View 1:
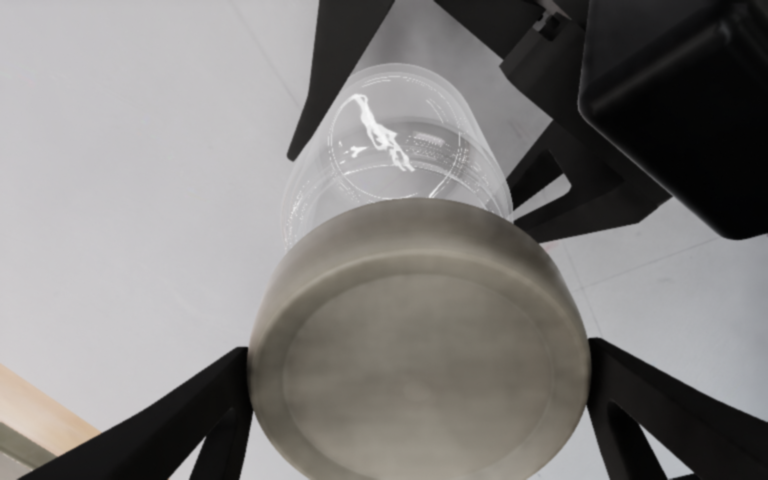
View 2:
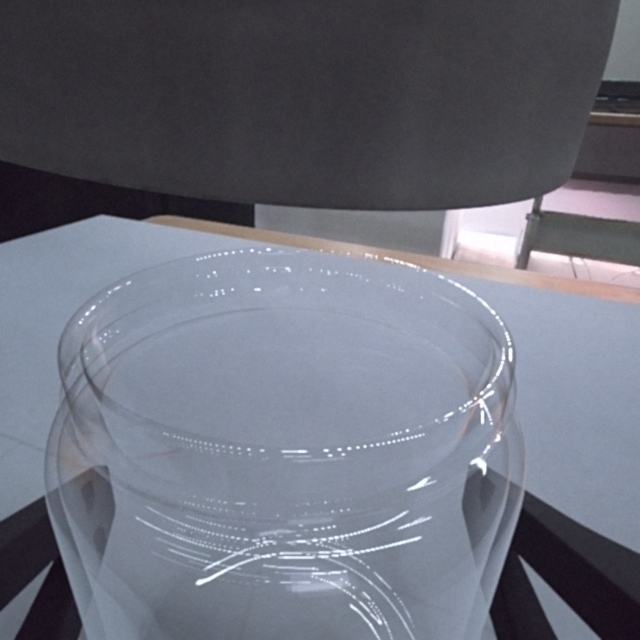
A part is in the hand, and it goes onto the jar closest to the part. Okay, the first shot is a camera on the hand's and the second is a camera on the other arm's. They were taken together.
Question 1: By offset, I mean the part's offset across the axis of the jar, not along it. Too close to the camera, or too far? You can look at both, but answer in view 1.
Too far.
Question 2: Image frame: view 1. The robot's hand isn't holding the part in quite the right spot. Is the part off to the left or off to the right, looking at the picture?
It's off to the right.
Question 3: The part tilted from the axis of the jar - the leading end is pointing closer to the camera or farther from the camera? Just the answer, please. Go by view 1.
Farther
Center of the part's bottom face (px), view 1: (414, 345)
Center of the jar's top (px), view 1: (396, 264)
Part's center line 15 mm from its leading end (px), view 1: (416, 384)
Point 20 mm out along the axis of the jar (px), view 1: (397, 305)
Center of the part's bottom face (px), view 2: (259, 101)
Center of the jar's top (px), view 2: (293, 309)
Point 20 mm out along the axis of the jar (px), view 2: (295, 191)
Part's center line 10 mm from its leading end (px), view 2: (264, 19)
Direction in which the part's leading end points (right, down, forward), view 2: [-0.14, 0.83, 0.53]
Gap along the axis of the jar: 32.3 mm
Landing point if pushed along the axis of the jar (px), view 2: (262, 309)
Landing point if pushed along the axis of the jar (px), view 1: (410, 272)
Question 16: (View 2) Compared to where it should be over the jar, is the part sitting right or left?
left
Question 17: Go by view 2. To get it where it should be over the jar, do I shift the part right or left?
right
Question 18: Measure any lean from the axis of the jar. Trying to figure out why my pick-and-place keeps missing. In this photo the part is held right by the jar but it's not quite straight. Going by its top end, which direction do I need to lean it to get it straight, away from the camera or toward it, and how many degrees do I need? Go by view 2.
Away from the camera, 7°
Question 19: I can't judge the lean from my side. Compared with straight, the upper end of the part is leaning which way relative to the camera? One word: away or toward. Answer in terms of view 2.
toward
